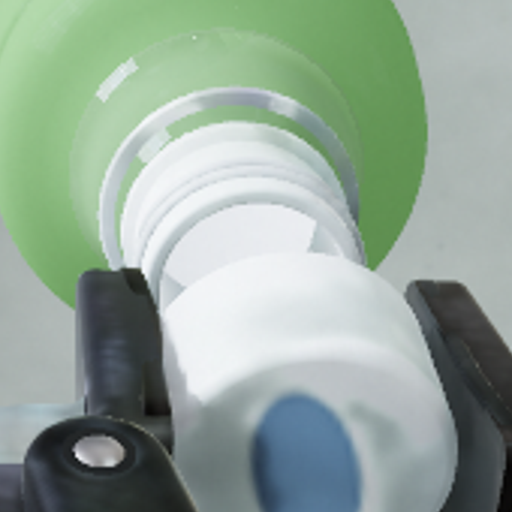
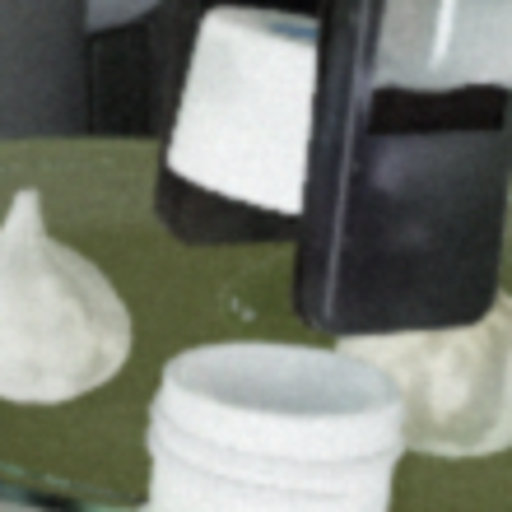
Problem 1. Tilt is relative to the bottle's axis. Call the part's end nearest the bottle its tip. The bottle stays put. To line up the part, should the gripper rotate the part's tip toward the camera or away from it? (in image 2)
Rotate the tip 4° away from the camera.
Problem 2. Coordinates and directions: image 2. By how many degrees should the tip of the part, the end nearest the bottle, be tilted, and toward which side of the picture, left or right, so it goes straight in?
6° to the right
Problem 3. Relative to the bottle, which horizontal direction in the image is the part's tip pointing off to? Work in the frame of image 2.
Left
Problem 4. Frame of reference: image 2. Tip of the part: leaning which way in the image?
Left
